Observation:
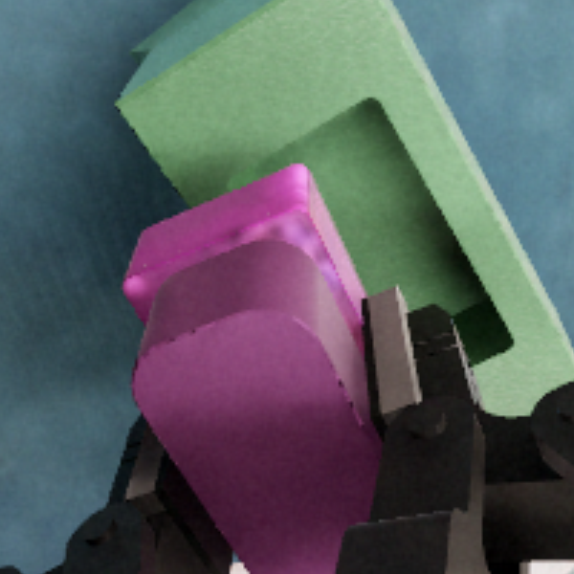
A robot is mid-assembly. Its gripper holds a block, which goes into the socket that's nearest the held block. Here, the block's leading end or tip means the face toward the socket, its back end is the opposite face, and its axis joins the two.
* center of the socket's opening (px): (377, 267)
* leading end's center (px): (294, 340)
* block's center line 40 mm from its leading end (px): (290, 482)
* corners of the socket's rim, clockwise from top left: (223, 181), (374, 92), (518, 346), (379, 409)
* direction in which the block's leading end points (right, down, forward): [0.04, -0.53, 0.85]
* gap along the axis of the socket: 26.7 mm
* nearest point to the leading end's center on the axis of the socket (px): (384, 332)
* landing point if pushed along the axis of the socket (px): (297, 274)
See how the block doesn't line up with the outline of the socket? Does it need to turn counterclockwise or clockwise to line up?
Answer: counterclockwise
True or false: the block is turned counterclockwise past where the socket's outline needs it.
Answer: False
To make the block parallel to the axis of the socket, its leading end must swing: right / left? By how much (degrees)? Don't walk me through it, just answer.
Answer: right, 1 deg
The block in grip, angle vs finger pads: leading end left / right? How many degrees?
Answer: 0 deg
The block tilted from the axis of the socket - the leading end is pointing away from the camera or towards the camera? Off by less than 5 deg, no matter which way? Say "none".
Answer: none
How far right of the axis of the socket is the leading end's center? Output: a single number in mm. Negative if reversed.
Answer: -17.0
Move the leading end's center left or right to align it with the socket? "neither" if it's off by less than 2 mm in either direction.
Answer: right
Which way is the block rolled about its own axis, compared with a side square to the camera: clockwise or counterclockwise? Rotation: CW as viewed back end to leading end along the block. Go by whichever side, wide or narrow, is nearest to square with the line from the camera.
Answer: counterclockwise
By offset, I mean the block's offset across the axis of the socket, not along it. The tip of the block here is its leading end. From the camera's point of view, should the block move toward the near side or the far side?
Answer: Toward the near side.
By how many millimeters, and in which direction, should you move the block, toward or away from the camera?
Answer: 1.1 mm toward the camera
